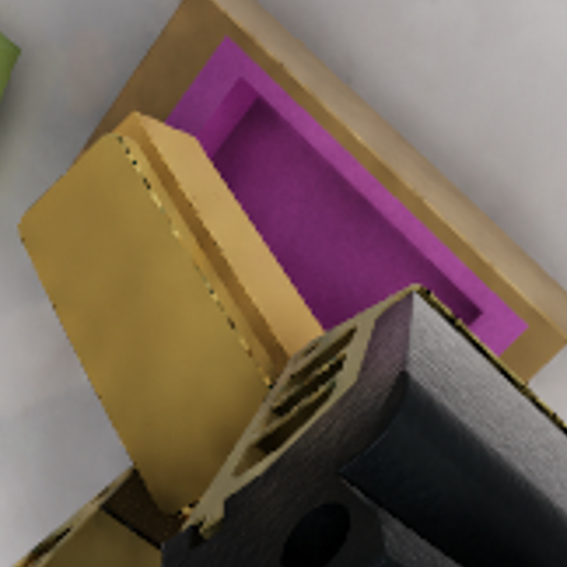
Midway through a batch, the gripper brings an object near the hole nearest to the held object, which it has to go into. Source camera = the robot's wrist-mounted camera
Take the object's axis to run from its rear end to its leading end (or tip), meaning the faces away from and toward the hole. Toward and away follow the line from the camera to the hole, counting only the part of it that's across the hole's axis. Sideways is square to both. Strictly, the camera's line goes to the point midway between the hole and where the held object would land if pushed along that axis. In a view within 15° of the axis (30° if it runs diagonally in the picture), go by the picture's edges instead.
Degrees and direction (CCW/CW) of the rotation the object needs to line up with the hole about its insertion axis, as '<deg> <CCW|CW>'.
4.7 CCW
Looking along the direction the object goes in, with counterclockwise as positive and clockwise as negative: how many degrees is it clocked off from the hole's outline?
-4.7°
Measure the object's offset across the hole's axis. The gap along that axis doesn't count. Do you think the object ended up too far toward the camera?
No
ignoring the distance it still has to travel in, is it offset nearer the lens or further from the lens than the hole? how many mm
further from the lens, 7.7 mm
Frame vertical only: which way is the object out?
Toward the bottom
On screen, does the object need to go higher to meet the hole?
Yes
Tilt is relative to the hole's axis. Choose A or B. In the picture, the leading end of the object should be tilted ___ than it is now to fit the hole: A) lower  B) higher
B
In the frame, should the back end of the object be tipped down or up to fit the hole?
down
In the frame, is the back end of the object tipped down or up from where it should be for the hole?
up
